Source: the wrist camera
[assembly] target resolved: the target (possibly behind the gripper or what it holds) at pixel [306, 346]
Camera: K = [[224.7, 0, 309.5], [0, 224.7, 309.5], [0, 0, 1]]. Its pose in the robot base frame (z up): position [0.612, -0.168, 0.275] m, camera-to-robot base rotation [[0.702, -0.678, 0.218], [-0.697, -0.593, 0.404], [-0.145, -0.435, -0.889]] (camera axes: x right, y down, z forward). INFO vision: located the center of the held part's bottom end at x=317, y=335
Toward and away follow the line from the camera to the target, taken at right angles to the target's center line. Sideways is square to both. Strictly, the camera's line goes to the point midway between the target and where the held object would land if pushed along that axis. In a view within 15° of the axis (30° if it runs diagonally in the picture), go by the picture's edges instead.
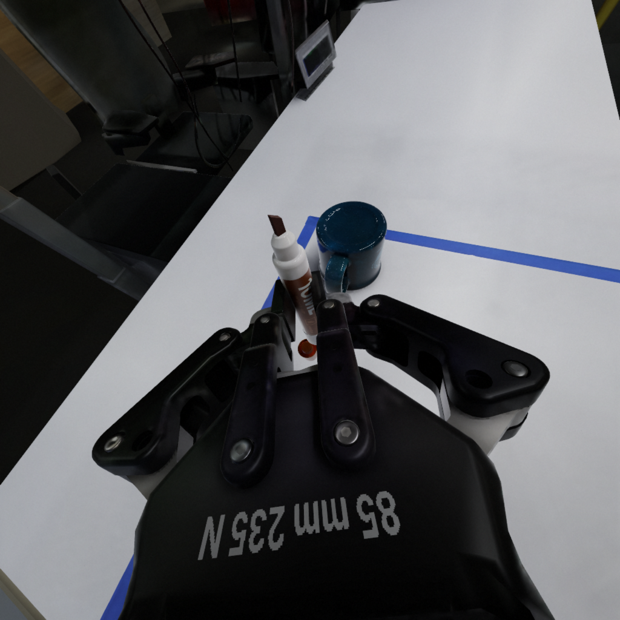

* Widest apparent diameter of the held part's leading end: 22 px
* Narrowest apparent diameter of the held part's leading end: 19 px
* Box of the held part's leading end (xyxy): [306, 325, 327, 345]
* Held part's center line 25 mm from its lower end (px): x=311, y=320
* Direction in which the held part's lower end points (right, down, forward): [0.19, 0.54, 0.82]
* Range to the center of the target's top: 21.3 cm
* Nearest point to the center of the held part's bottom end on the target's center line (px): x=301, y=338
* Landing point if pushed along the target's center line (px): x=320, y=343
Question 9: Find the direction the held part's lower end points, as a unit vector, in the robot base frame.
[-0.06, -0.12, -0.99]
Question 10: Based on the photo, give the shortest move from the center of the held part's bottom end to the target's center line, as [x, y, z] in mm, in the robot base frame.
[-10.3, 7.7, 0.0]
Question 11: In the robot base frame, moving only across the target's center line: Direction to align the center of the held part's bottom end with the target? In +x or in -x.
-x
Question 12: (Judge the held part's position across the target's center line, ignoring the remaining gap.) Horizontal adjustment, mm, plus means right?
-12.5 mm
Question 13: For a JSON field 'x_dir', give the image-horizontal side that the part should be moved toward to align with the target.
left
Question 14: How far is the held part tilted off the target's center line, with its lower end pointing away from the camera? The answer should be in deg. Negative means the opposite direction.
-7
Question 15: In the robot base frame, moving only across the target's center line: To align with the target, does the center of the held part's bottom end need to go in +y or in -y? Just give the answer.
+y
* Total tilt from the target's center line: 8°
